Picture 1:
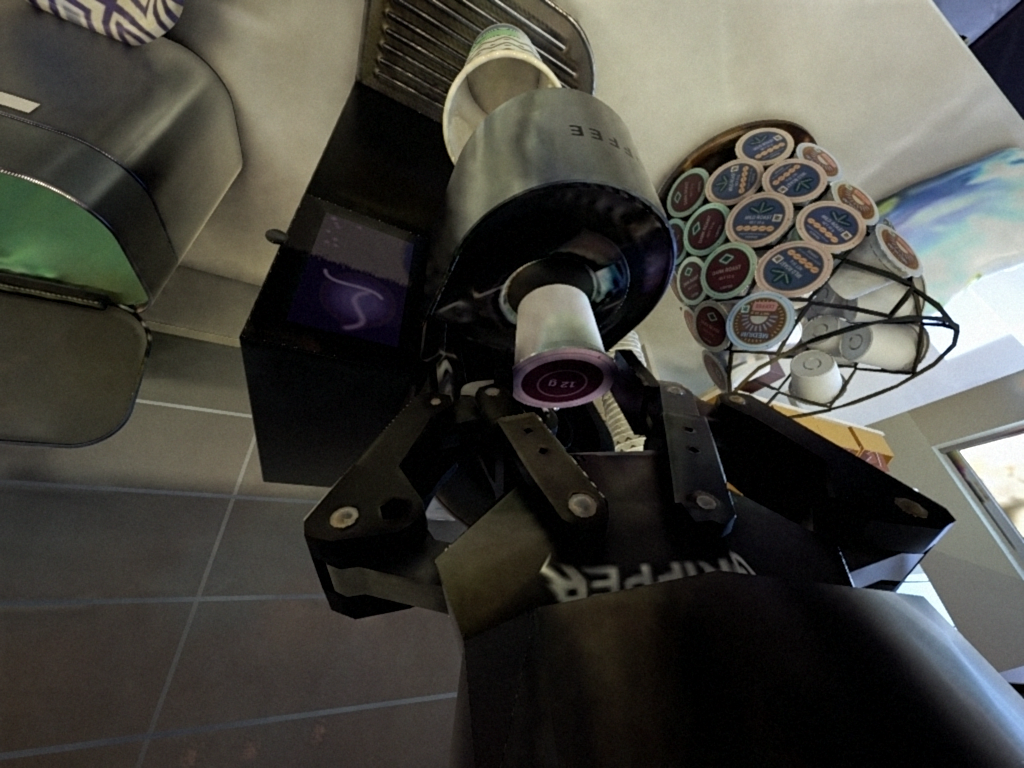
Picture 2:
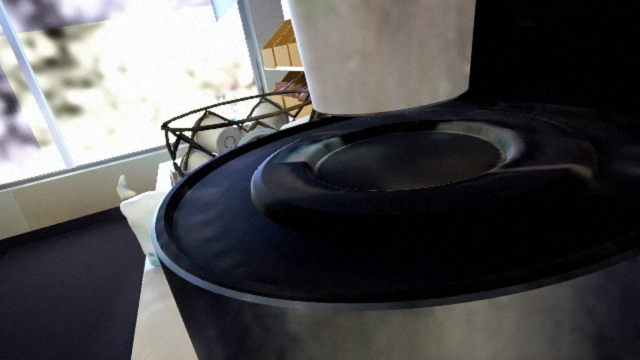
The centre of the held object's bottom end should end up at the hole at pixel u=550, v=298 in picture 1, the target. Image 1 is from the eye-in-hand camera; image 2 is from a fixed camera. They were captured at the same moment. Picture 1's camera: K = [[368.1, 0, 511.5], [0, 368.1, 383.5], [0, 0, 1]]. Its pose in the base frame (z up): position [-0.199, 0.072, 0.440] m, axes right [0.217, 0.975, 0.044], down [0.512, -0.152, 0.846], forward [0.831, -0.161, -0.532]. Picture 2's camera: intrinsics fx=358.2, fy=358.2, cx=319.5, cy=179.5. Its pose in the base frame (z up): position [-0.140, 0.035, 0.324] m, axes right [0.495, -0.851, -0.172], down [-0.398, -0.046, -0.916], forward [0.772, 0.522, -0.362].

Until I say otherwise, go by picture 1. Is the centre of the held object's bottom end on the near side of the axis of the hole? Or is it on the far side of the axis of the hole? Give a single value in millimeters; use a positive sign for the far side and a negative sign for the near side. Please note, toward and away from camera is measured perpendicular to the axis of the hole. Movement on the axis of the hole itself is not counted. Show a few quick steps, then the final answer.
Picture 1: leading end at (553, 310), hole at (550, 298)
Picture 2: leading end at (387, 98), hole at (402, 146)
Let g be the gap along the axis, d the offset away from picture 1's camera, and s the offset to the right in picture 1
s ≈ 0.4 mm
In picture 1 it looks 6.2 mm out along the axis: 0.71 g + 0.7 d = 6.2
In picture 2 it looks 12.1 mm out along the axis: 0.95 g + 0.29 d + 0.11 s = 12.1
Solving: g = 14.5 mm, d = -5.8 mm
Answer: -5.8

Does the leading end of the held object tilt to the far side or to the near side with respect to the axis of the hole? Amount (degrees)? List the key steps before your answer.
Leading end at (553, 310)
30 mm back along its center line: (559, 357)
If it were straight, that would be at (559, 356)
The difference has a component of 0.3 px to the far side
At about 1.23 px/mm, that's 0.3 / 1.23 = 0.2 mm
Its tail end leans asin(0.2 / 30) = 0° that way
Answer: 0 degrees
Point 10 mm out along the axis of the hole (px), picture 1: (552, 311)
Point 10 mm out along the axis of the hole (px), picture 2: (399, 110)
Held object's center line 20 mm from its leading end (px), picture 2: (379, 10)
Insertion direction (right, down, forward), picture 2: [0.17, 0.92, 0.36]
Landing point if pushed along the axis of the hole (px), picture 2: (393, 153)
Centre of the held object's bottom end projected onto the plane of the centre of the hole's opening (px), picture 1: (550, 290)

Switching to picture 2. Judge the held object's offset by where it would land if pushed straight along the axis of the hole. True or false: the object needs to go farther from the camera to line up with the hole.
True

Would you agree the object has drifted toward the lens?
Yes
